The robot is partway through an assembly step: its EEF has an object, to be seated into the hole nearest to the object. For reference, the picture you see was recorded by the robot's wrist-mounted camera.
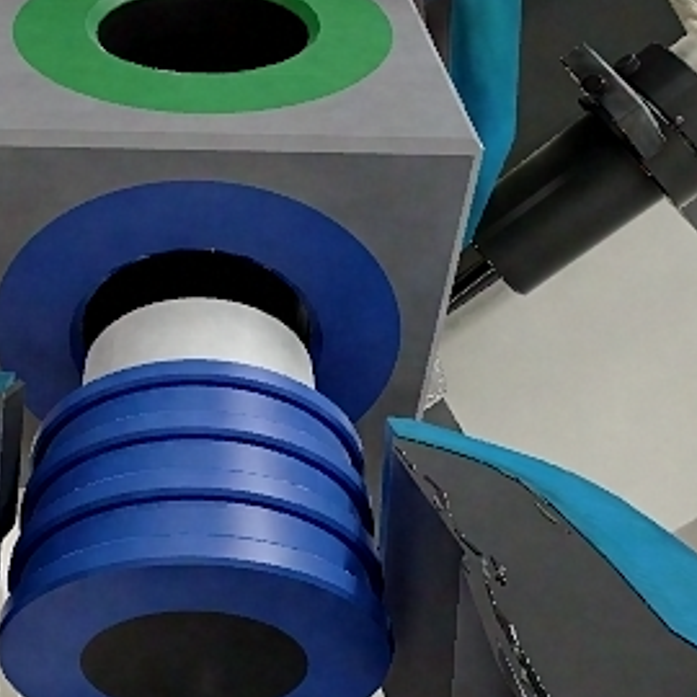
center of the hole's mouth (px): (195, 346)
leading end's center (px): (198, 373)
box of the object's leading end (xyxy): [85, 292, 310, 442]
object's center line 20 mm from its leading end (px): (196, 502)
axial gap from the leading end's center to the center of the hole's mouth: 2.7 mm
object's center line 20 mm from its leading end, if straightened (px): (195, 497)
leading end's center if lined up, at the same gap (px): (195, 360)
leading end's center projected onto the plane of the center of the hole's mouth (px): (198, 359)

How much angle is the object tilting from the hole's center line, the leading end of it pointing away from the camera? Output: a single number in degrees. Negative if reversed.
-3

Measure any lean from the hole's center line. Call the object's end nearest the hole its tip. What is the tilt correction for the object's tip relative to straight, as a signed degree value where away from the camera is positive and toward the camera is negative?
+3°

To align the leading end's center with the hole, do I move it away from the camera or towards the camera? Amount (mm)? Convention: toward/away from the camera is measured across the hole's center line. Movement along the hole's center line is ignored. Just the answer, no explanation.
2.6 mm towards

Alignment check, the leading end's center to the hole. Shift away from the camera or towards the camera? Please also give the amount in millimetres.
2.6 mm towards

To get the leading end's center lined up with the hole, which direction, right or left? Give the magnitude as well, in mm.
0.5 mm left

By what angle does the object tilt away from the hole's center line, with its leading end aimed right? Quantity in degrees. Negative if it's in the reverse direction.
0
